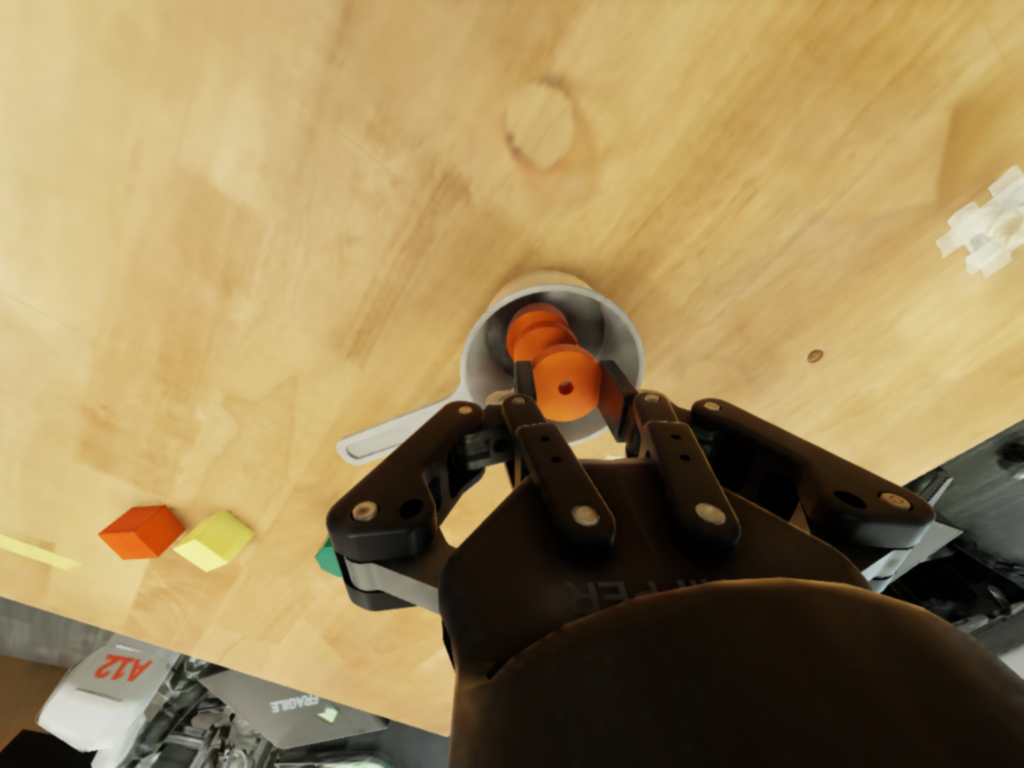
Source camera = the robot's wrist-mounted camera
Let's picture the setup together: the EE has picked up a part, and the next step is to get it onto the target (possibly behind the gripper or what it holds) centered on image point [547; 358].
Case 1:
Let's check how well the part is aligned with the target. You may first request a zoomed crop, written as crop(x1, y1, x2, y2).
crop(440, 280, 630, 470)
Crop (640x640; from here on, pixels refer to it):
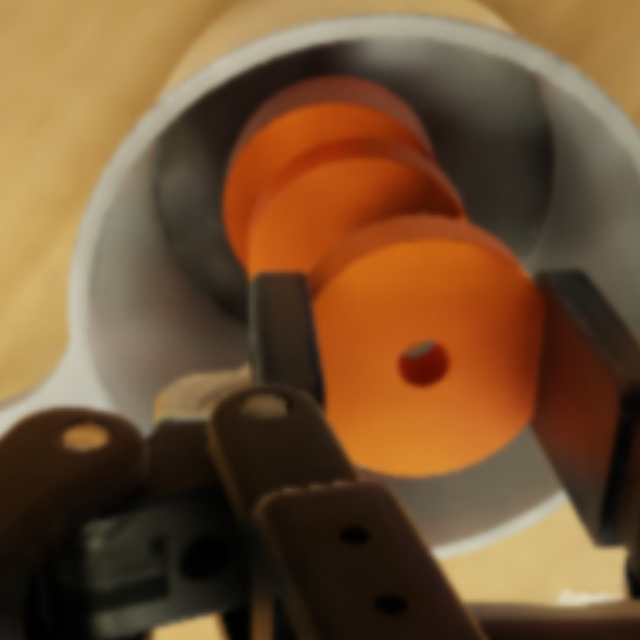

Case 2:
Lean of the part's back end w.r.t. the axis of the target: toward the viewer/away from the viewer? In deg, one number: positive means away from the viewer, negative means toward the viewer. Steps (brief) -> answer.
If it were straight, the part would be seen about 28° from end-on
It's seen about 26° from end-on
Its back end leans 28 - 26 = 2° toward the viewer, so its leading end points away from the viewer
Final answer: -2

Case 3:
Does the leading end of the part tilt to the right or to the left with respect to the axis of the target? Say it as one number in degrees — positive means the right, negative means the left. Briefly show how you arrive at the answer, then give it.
Leading end at [412, 333]
10 mm back along its center line: [423, 364]
If it were straight, that would be at [419, 367]
The difference has a component of 4.7 px to the right
At about 7.37 px/mm, that's 4.7 / 7.37 = 0.6 mm
Its back end leans asin(0.6 / 10) = 3° that way, so its leading end points to the left
Final answer: -3

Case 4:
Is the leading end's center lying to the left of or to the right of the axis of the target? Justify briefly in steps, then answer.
Leading end at [412, 333], target at [360, 265]
Gap along the axis ≈ 22.0 mm
Pushed straight on, it lands at [398, 269]
Its miss has a component of 36.8 px to the right
Scale that way ≈ 6.27 px/mm
Offset = 36.8 / 6.27 = 5.9 mm
Final answer: Right
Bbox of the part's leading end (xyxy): [287, 214, 537, 442]
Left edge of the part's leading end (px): [289, 359]
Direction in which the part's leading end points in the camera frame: [-0.03, -0.43, 0.90]
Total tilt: 4 degrees
